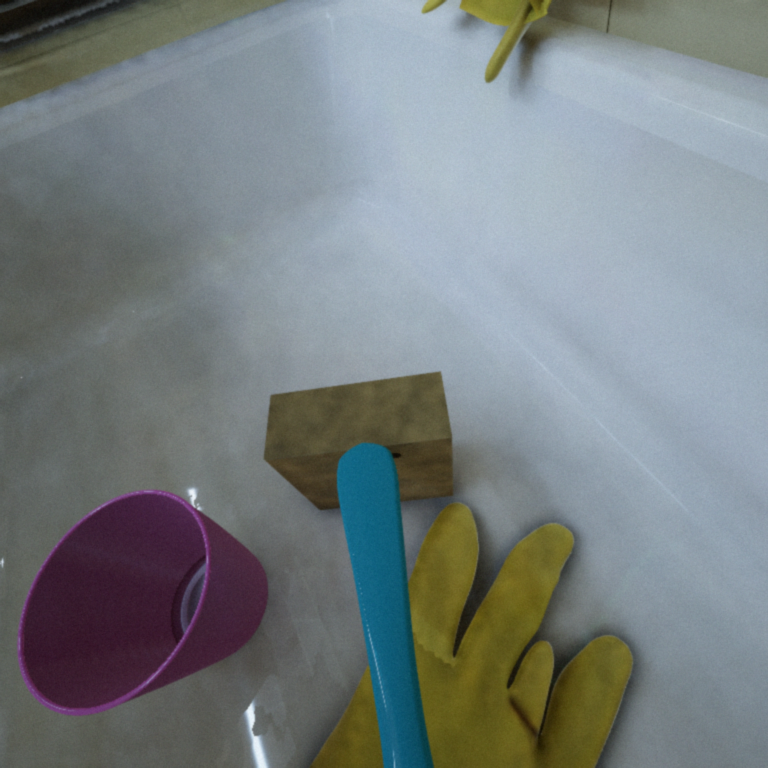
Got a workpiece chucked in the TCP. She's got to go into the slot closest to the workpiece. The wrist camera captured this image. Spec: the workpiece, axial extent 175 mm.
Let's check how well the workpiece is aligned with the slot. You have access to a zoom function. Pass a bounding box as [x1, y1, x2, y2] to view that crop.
[210, 410, 500, 700]
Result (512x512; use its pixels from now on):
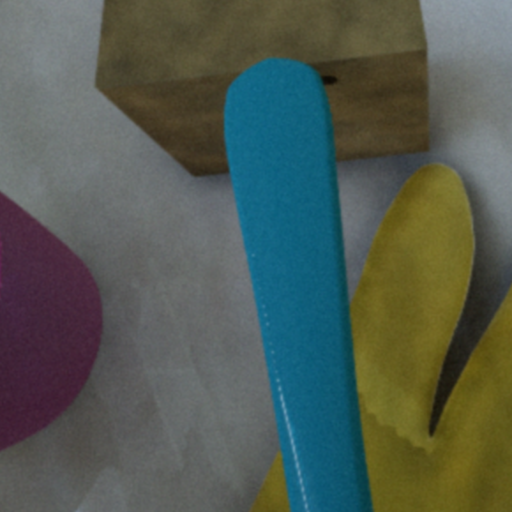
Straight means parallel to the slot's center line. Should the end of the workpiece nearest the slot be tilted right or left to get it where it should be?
right
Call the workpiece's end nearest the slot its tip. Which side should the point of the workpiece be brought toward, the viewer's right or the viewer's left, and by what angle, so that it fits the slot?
The viewer's right, 5°
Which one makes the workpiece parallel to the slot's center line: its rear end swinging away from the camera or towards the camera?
Away
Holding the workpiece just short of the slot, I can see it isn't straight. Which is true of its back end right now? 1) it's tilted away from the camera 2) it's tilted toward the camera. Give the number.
2
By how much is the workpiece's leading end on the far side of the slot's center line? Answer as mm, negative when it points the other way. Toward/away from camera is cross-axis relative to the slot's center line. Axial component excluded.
-16.9
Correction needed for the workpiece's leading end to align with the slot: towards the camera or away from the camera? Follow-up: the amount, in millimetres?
16.9 mm away
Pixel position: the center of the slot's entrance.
x=289, y=84
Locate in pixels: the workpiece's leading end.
x=269, y=63
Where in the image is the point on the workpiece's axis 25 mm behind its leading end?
x=283, y=159
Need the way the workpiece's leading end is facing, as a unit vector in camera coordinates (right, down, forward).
[-0.15, -0.68, 0.72]
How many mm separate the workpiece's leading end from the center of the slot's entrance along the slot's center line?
1.7 mm
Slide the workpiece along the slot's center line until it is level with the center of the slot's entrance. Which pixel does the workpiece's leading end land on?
x=269, y=57
